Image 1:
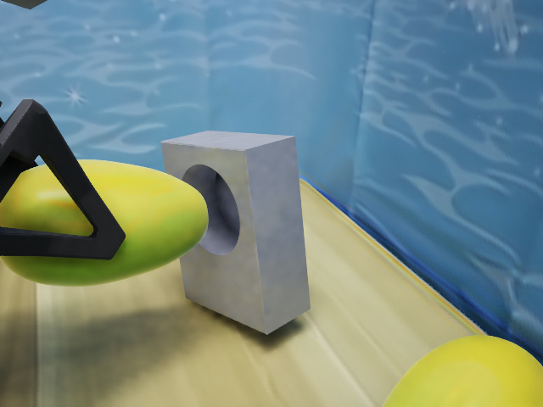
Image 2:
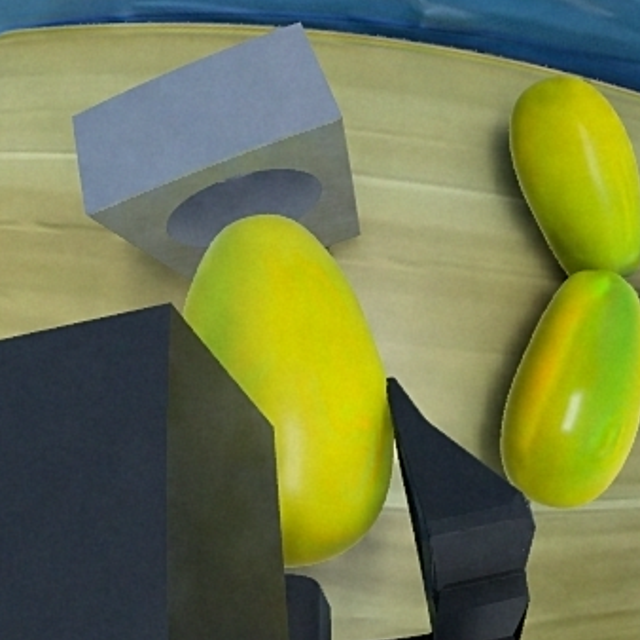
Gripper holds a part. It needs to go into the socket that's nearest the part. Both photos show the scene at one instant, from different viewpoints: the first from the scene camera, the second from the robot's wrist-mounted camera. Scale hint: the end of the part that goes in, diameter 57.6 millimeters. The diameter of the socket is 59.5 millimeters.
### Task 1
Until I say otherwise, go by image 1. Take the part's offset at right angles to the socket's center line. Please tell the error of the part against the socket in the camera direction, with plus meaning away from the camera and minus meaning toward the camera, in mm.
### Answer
-2.4 mm

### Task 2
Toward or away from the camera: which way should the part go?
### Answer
Away from the camera

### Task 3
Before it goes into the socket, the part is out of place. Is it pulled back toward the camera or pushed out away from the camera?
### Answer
Pulled back

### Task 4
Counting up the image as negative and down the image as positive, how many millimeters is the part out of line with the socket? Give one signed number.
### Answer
+1.4 mm

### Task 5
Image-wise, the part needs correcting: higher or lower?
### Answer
Higher

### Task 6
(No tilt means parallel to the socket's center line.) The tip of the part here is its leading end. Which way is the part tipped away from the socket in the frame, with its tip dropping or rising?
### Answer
dropping

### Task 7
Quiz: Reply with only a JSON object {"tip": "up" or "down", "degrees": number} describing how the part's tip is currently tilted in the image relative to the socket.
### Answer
{"tip": "down", "degrees": 14}

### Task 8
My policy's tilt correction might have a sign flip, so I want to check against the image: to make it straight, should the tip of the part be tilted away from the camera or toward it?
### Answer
The tip should be tilted away from the camera.

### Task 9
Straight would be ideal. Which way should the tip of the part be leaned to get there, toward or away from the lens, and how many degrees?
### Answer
Away from the lens, 2°
